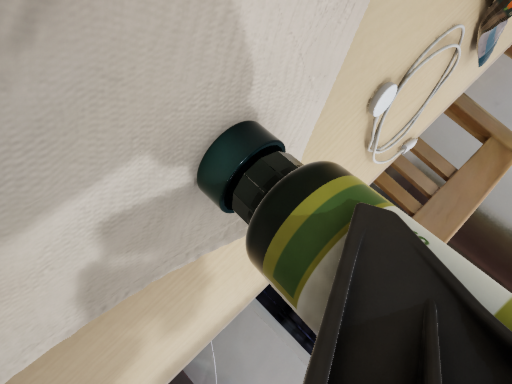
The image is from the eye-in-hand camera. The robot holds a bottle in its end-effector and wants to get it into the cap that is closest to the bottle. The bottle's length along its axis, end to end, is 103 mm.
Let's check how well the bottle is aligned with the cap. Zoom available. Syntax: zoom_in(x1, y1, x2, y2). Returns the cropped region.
zoom_in(160, 120, 380, 340)
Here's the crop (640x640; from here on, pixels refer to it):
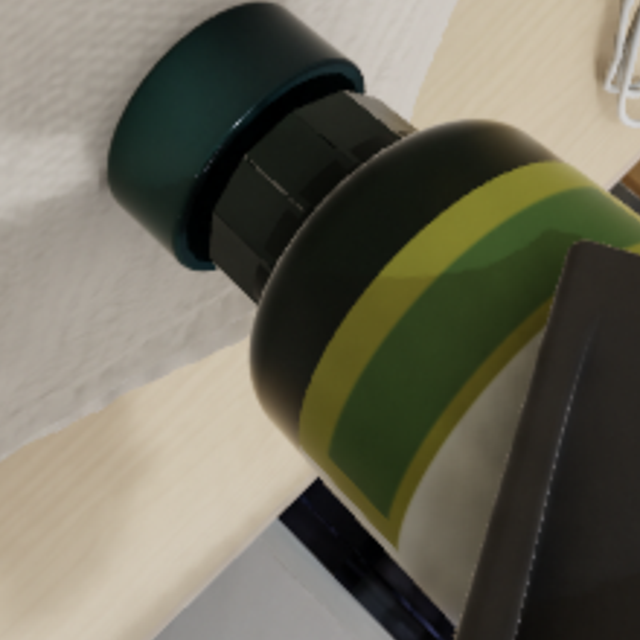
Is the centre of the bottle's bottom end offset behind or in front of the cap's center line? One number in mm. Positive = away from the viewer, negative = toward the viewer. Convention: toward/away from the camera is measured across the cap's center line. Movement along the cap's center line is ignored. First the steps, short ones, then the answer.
Leading end at (303, 191), cap at (274, 170)
Gap along the axis ≈ 7.6 mm
Pushed straight in, it lands at (266, 159)
Its miss has a component of 13.2 px toward the viewer
Scale that way ≈ 2.82 px/mm
Offset = 13.2 / 2.82 = 4.7 mm
Final answer: -4.7
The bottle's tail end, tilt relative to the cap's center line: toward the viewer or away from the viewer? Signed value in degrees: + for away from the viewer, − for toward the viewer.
-10
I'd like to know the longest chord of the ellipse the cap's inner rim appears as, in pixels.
237 px
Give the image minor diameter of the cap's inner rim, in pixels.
96 px
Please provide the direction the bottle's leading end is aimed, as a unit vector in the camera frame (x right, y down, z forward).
[-0.62, -0.57, 0.54]
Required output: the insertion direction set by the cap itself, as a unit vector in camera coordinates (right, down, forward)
[-0.69, -0.62, 0.38]
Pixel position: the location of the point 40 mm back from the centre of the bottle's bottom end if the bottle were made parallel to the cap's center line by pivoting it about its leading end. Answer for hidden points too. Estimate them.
(520, 383)
